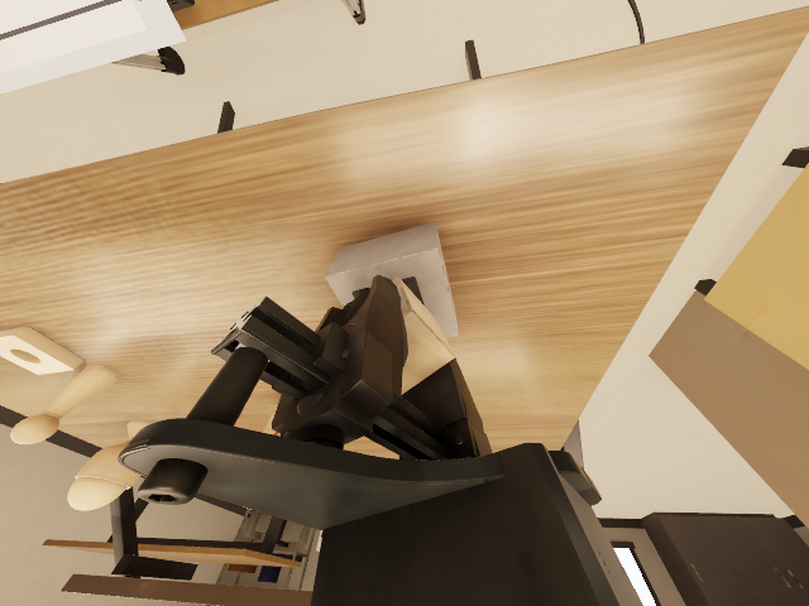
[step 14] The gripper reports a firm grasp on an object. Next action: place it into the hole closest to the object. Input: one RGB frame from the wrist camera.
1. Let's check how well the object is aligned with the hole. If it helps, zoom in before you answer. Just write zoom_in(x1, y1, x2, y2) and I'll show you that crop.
zoom_in(320, 250, 450, 380)
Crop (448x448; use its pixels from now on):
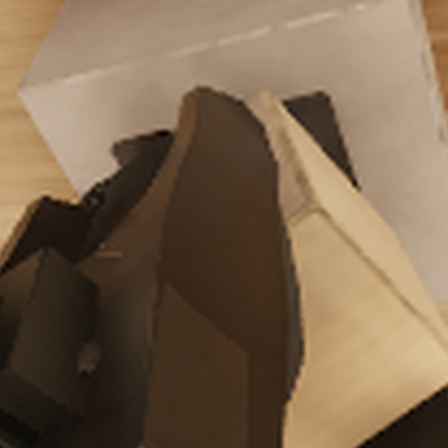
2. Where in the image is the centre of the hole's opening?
[250, 207]
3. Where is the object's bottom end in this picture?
[250, 230]
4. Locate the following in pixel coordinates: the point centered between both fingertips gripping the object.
[269, 278]
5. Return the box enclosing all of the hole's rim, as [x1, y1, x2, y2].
[101, 89, 384, 301]
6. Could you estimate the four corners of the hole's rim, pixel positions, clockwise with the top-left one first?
[101, 142], [327, 89], [384, 266], [189, 301]
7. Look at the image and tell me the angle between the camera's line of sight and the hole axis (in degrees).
41 degrees
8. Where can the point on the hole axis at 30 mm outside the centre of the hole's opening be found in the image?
[228, 377]
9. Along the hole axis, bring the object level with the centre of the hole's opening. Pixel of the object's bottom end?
[253, 209]
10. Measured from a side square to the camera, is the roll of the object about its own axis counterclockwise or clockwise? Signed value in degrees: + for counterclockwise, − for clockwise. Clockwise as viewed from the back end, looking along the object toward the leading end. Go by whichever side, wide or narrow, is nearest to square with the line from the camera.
26
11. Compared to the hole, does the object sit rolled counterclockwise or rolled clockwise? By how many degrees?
counterclockwise, 20 degrees
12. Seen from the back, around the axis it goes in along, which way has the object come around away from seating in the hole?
Counterclockwise
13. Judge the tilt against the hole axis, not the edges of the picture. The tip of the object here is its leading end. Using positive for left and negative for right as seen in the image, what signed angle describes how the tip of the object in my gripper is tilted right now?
12°
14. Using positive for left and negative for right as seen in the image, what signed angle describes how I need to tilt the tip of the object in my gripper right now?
-12°
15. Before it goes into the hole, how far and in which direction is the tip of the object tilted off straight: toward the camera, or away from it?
12° away from the camera
